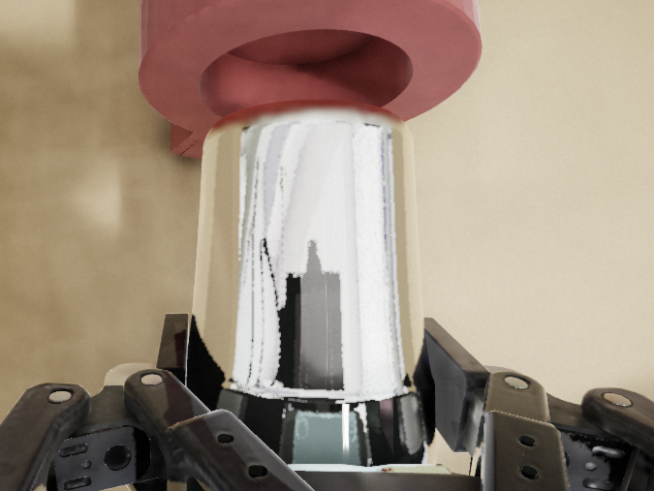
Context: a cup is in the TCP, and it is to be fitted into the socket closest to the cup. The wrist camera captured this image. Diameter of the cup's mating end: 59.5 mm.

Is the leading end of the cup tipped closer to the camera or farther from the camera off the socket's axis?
Closer
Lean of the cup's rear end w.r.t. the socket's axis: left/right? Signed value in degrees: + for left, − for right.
3
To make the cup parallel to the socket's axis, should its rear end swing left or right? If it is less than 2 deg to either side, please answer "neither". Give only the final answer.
Right
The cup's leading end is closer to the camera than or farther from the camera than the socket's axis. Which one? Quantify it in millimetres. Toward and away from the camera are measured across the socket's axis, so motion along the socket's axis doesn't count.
Farther, 0.4 mm
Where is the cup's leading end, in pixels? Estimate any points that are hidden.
(304, 127)
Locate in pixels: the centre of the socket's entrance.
(302, 88)
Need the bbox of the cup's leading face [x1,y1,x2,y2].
[211, 95, 403, 150]
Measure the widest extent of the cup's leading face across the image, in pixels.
192 px
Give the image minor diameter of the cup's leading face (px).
55 px
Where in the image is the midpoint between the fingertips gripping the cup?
(291, 334)
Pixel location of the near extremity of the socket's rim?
(299, 30)
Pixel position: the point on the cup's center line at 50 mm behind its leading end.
(304, 303)
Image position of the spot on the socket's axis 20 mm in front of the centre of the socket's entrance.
(304, 154)
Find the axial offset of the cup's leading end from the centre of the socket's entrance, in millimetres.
11.8 mm
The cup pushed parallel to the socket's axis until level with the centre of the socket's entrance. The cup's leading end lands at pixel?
(303, 89)
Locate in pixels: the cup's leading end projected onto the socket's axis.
(303, 127)
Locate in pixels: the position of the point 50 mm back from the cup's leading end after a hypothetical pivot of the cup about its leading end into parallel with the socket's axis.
(312, 303)
